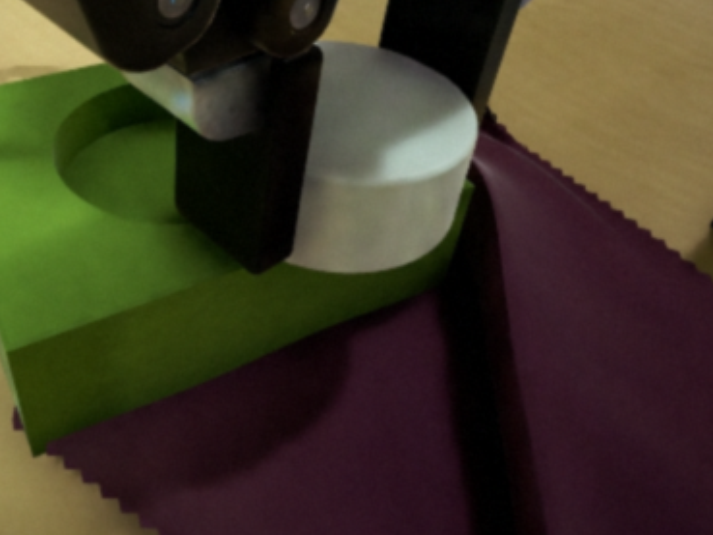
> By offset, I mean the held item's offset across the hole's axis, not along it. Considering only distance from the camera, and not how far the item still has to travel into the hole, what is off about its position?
It is too close to the camera
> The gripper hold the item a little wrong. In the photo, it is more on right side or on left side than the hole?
Right side
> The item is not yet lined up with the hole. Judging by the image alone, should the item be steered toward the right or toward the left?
Toward the left
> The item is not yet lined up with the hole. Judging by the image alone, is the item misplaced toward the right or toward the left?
Toward the right
